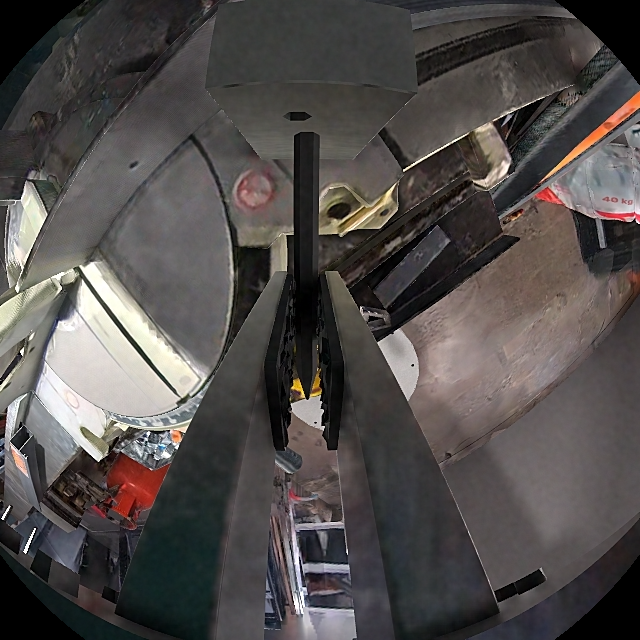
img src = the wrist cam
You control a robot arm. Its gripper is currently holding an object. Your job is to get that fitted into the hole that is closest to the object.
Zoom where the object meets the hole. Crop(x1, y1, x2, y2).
crop(250, 40, 440, 230)
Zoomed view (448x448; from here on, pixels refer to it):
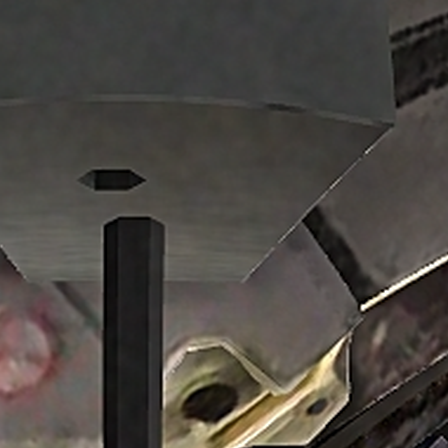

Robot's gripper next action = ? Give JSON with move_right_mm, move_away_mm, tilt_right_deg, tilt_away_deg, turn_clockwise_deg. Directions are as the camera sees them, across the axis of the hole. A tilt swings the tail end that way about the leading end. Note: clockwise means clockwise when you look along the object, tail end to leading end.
{"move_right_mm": -3.3, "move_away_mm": 8.9, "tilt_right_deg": 0, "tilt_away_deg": -1, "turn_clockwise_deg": 0}
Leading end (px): (134, 222)
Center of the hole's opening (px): (111, 180)
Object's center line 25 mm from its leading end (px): (132, 405)
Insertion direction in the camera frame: [0.01, -0.93, -0.37]
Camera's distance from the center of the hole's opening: 10.1 cm
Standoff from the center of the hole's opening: 9.7 mm
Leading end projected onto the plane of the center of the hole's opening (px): (135, 158)
